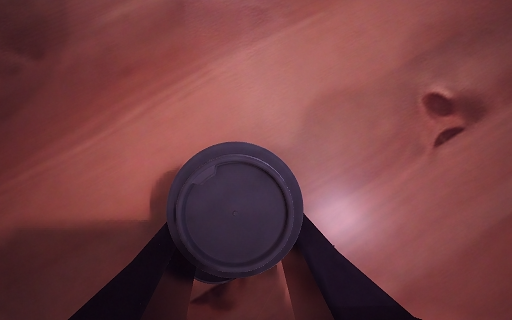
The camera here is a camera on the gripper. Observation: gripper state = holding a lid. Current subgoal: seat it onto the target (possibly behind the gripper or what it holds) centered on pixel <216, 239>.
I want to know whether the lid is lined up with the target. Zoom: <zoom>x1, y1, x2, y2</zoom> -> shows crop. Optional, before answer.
<zoom>150, 70, 380, 300</zoom>
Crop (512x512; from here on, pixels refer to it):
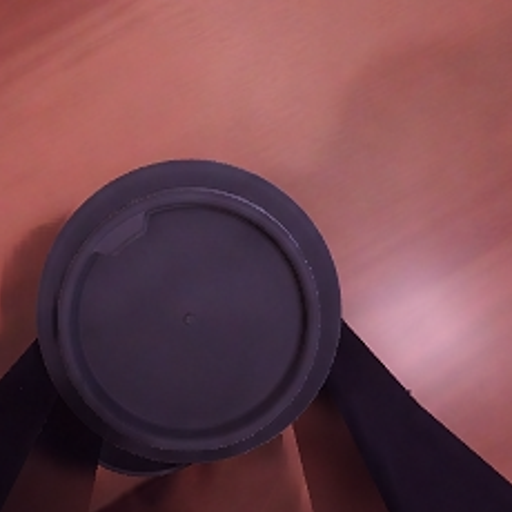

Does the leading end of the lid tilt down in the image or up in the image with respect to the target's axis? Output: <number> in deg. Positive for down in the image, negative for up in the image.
-11

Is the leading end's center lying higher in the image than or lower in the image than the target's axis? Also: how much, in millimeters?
10.9 mm higher

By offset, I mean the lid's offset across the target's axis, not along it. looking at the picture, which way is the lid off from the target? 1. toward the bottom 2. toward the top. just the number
2
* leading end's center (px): (190, 308)
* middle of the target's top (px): (147, 377)
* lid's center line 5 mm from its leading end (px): (190, 317)
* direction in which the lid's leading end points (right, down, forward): [-0.05, -0.04, 1.00]
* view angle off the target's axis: 7°

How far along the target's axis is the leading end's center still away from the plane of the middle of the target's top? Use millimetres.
Can't tell exactly when looking along the axis: roughly 19 to 32 mm. A look from the side would help.
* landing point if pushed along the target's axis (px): (193, 308)
